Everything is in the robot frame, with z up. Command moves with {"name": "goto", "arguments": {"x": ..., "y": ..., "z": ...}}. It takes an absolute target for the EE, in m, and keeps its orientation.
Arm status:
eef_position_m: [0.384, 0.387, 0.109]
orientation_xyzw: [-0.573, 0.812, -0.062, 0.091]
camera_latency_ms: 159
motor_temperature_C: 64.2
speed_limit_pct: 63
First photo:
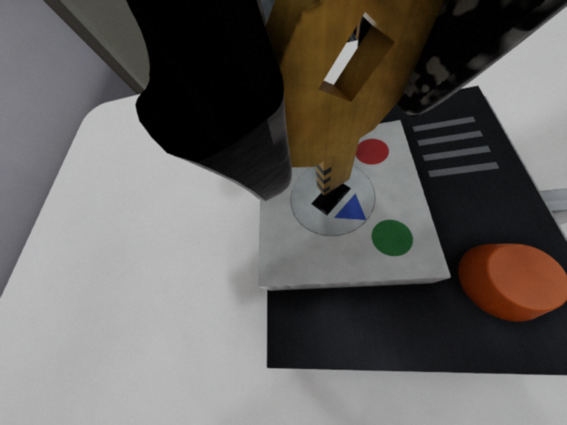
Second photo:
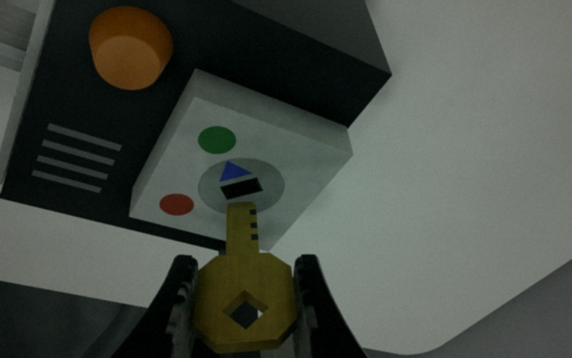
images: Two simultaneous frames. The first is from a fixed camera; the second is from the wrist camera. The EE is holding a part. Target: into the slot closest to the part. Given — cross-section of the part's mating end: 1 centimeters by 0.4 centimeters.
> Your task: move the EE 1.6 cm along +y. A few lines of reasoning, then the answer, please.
Now at [0.384, 0.387, 0.109]
Move by [0.000, 0.016, 0.000]
x: 0.384 + 0.000 = 0.384
y: 0.387 + 0.016 = 0.403
z: 0.109 + 0.000 = 0.109
=> {"name": "goto", "arguments": {"x": 0.384, "y": 0.403, "z": 0.109}}
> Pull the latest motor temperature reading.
64.2 C
